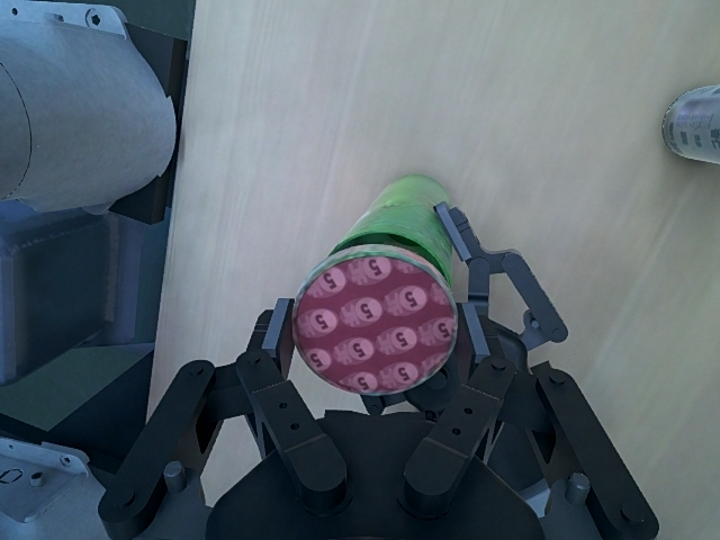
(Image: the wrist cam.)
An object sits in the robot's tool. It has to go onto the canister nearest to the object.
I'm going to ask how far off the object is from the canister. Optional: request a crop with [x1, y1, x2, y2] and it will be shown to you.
[250, 160, 510, 420]
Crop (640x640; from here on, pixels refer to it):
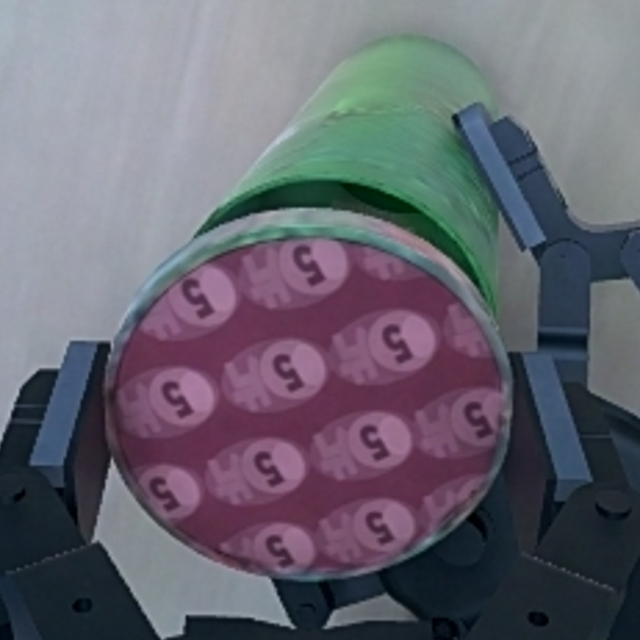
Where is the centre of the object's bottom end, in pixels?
(307, 392)
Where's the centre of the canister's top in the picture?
(327, 337)
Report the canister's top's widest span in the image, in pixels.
338 px
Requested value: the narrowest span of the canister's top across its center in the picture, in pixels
308 px
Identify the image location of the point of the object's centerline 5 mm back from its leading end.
(307, 407)
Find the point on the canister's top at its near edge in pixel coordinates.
(388, 184)
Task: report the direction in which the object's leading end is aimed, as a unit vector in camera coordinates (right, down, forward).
[0.02, -0.41, 0.91]
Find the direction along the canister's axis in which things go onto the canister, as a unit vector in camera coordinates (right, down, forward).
[0.19, -0.31, 0.93]
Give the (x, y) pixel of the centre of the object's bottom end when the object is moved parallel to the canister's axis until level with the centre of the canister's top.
(327, 341)
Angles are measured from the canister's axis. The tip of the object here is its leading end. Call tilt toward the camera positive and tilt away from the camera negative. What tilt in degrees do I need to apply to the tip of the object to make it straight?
-2°
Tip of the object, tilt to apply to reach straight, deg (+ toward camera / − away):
-2°
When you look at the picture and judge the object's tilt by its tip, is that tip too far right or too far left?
The tip is too far left.
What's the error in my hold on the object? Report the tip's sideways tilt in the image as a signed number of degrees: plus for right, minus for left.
-11°
